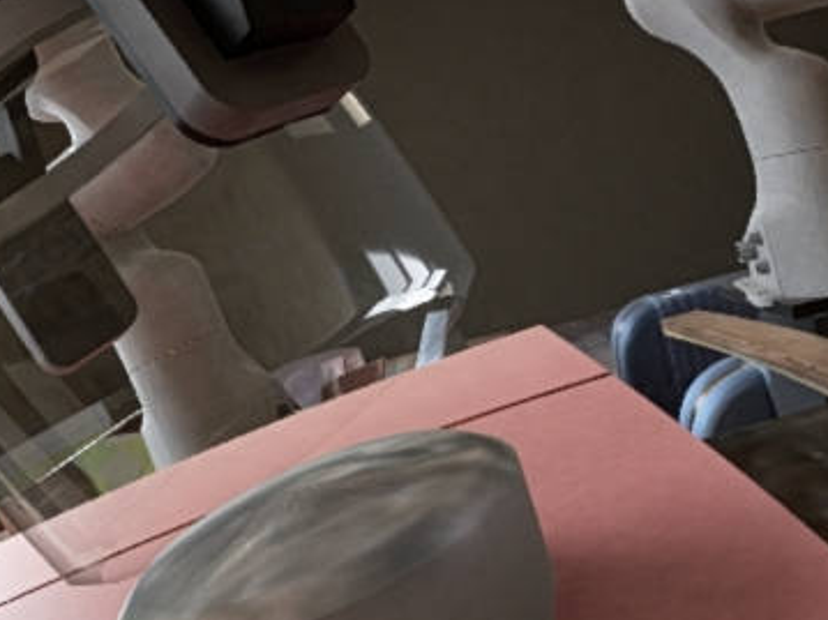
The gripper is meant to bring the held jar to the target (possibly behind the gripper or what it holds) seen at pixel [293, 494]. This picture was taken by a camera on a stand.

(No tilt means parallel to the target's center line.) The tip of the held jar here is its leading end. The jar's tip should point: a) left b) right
a
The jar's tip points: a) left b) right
b
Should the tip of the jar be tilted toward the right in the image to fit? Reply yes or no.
no
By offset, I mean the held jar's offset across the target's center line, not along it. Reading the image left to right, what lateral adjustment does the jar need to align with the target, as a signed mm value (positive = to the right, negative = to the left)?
-1.3 mm
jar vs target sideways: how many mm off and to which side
1.3 mm, right
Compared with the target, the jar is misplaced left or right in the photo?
Right
